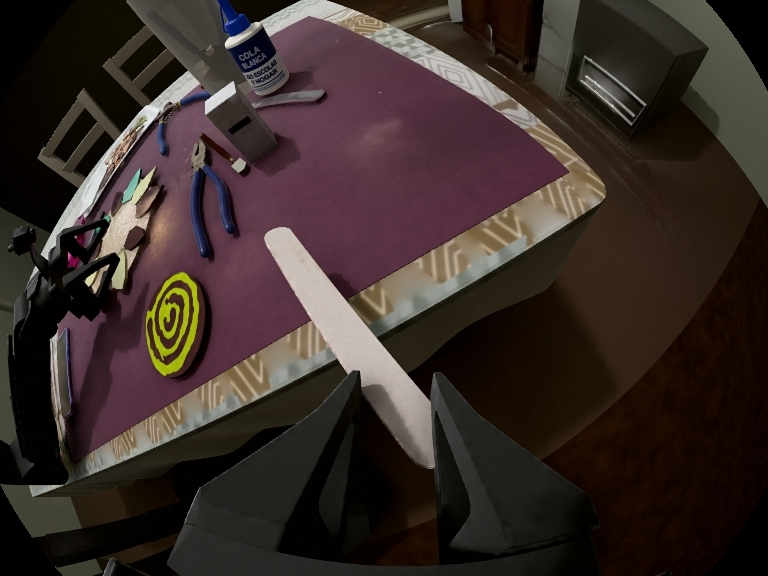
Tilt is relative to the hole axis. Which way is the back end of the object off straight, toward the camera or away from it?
Toward the camera, by 20.3°.
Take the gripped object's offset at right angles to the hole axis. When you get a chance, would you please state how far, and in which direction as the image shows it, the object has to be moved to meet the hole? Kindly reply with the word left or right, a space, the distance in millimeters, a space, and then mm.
left 4.9 mm
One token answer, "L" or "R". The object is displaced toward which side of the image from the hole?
R
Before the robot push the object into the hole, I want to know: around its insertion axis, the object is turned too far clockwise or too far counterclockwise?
Too far clockwise
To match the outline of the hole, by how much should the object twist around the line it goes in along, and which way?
Anticlockwise, 26.8°.
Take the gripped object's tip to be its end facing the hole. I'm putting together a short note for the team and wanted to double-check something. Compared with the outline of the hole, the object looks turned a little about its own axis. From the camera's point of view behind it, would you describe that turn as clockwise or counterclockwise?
Clockwise
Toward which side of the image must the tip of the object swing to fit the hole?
Right
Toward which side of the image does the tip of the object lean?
Left
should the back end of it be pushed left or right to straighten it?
left
